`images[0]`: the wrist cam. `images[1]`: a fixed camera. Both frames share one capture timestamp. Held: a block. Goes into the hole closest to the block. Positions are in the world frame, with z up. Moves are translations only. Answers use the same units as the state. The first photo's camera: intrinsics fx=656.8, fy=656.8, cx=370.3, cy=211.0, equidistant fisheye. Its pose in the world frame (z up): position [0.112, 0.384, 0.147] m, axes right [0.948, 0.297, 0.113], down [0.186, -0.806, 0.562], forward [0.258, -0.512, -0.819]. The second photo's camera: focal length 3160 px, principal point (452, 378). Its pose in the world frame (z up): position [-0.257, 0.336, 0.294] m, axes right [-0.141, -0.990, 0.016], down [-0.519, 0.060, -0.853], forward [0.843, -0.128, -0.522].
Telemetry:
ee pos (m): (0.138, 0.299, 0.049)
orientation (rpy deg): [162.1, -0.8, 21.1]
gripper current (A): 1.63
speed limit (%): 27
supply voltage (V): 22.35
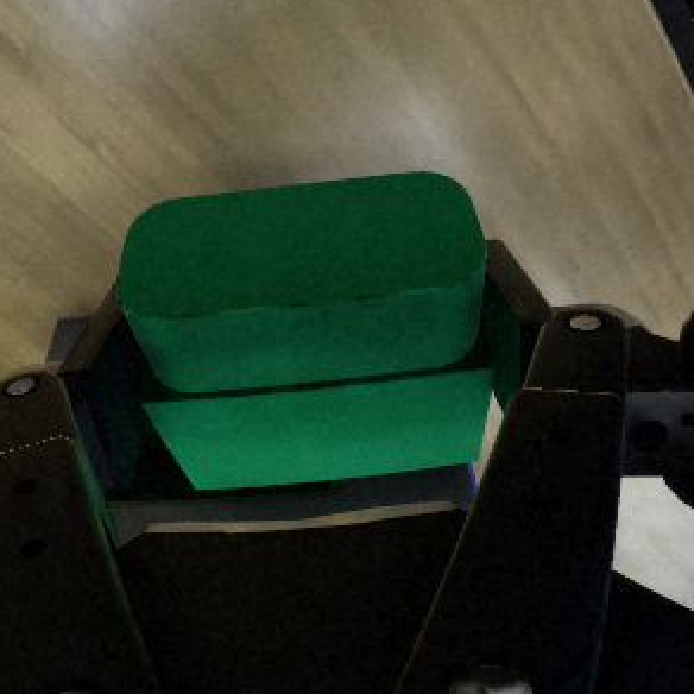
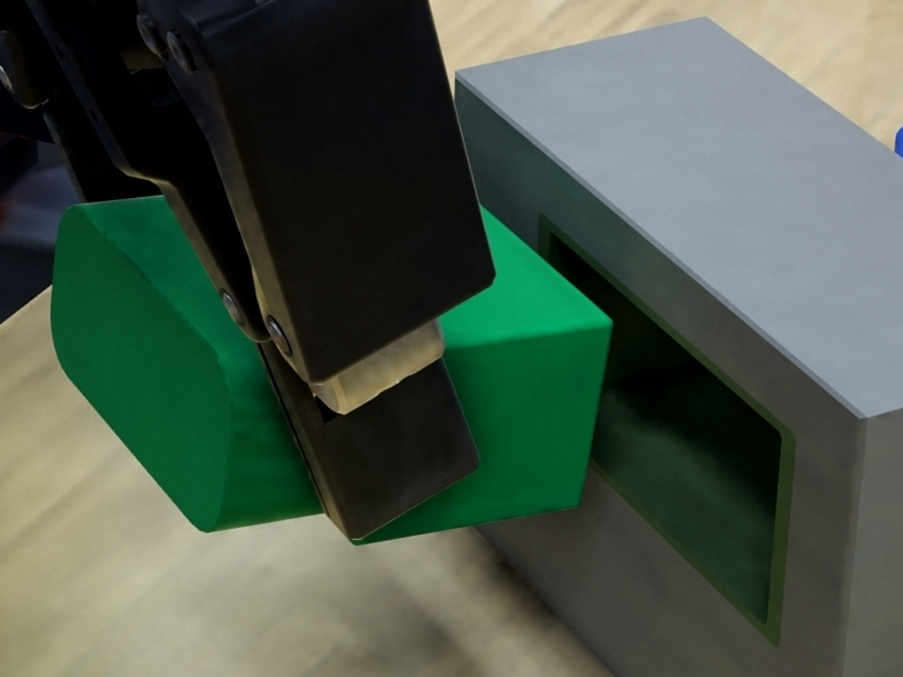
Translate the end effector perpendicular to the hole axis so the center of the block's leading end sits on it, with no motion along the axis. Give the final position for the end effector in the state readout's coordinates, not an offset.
(0.106, 0.288, 0.047)
